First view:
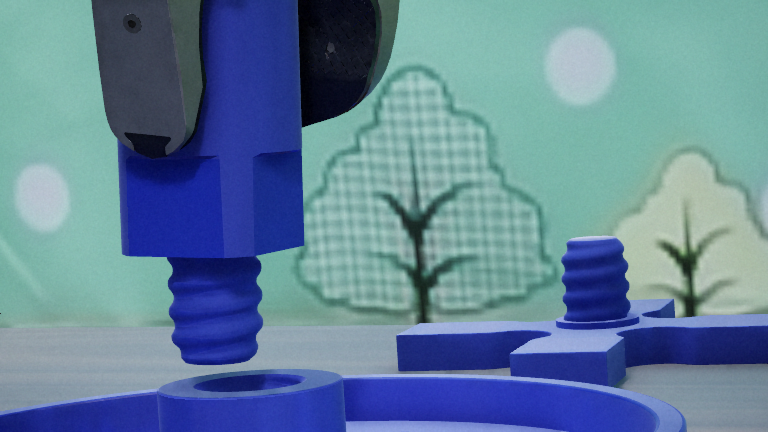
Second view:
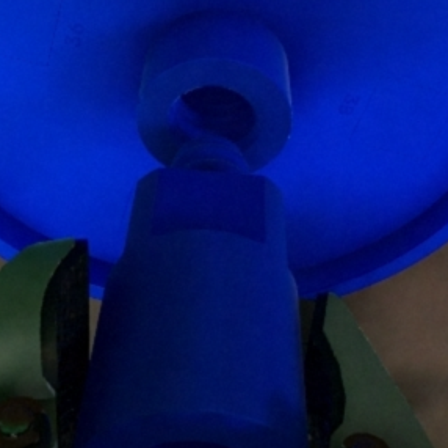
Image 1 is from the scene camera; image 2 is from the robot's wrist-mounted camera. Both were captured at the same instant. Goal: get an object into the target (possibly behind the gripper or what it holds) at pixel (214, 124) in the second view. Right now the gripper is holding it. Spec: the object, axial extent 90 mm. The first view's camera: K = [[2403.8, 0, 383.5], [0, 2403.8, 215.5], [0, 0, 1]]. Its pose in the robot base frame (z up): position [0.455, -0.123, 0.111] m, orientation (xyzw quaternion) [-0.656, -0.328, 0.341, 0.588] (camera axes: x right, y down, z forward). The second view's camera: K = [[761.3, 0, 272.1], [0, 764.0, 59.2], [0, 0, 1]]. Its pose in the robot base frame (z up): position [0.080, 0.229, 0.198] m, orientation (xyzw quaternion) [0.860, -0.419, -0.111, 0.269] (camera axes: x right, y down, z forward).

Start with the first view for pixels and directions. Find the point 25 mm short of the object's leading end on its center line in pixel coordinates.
(215, 254)

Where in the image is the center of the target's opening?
(248, 382)

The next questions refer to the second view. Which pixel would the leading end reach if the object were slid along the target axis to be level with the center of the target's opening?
(211, 145)

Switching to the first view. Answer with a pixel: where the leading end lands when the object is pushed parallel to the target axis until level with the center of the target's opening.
(220, 382)

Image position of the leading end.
(218, 360)

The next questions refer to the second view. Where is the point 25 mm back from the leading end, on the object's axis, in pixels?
(206, 221)

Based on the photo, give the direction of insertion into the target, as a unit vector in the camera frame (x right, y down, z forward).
[-0.04, -0.56, 0.83]

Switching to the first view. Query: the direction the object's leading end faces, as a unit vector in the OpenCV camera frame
[0.03, 1.00, 0.08]

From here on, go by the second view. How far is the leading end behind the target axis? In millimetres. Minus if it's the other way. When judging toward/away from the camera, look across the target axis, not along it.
+7.6

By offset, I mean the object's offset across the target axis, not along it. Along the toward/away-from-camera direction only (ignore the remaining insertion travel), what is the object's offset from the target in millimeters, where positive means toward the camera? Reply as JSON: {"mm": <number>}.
{"mm": -7.6}

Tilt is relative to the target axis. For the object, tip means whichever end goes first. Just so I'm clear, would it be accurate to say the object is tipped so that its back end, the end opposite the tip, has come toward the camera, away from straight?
Yes

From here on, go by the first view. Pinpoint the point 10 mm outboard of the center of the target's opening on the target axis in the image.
(245, 340)

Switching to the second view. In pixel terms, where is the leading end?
(210, 157)

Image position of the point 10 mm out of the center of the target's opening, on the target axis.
(213, 147)

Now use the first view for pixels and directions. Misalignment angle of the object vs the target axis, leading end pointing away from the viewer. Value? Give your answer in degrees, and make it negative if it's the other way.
0
